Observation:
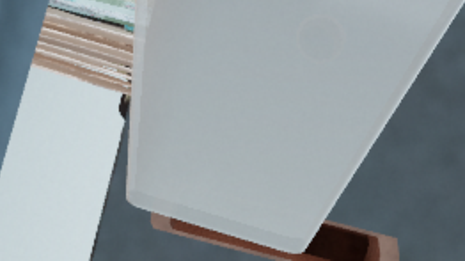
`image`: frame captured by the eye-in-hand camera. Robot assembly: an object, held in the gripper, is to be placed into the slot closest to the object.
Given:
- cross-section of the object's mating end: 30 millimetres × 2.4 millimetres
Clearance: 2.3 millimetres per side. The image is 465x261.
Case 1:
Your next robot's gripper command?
Swing the object's tail end 5 degrees to the left and 17 degrees toward the bottom of the picture, pivoting on its leading end. Shift the object 9.7 mm to the right and 1.6 mm toward the bottom of the picture. Then push it straight in.
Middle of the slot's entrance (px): [274, 233]
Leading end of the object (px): [214, 224]
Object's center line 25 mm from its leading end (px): [227, 184]
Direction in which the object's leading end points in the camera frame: [-0.05, 0.44, 0.89]
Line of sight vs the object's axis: 14 degrees
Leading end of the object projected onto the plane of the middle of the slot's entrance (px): [215, 222]
